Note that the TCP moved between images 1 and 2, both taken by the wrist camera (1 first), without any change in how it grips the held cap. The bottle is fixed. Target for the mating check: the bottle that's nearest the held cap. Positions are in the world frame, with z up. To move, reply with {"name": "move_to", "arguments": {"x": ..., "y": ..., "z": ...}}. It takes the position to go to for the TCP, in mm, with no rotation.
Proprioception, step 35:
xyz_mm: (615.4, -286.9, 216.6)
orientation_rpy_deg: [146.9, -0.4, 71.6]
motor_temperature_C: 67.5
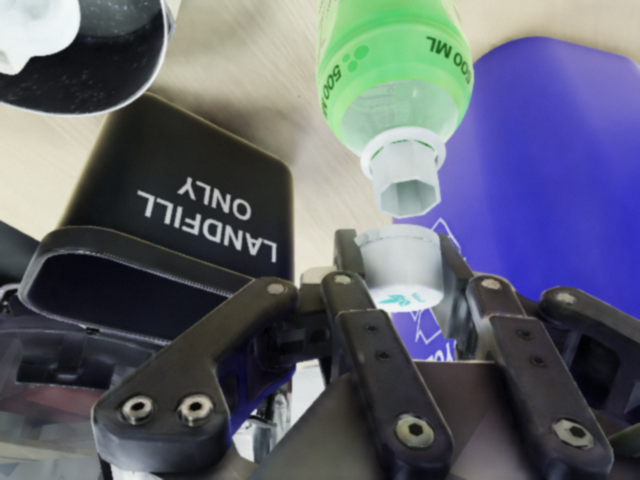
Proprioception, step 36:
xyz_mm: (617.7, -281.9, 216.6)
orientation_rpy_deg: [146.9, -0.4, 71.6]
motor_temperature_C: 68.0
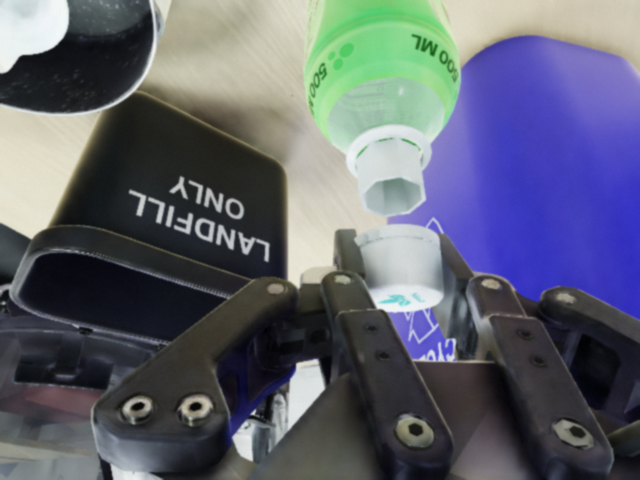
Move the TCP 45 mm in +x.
{"name": "move_to", "arguments": {"x": 662.7, "y": -281.9, "z": 216.6}}
